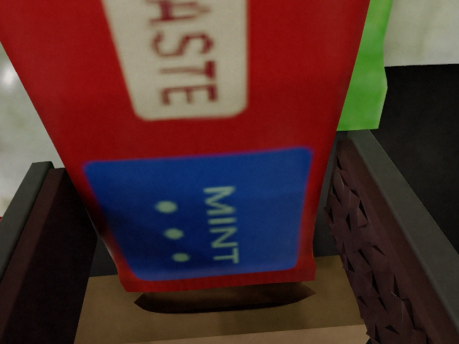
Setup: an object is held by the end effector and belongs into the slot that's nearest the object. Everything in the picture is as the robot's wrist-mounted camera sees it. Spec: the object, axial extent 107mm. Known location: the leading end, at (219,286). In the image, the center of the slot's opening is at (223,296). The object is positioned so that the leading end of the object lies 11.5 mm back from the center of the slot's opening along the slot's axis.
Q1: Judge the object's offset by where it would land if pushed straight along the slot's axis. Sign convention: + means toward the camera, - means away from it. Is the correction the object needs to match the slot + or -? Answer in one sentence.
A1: The correction is -.

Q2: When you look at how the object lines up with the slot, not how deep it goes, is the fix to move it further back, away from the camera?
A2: Yes

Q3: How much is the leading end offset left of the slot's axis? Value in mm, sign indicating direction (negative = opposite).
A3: 0.6

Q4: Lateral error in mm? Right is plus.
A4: -0.6 mm

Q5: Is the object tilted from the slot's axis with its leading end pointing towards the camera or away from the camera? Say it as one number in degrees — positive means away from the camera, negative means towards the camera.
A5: -1

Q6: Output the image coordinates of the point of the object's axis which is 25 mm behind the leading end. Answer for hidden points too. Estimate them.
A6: (209,232)

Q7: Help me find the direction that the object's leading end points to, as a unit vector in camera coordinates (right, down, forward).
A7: [0.11, 0.63, 0.77]

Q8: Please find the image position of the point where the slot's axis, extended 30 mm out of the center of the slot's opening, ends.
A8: (214,241)

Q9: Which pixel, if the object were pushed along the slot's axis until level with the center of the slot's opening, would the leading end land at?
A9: (222,304)
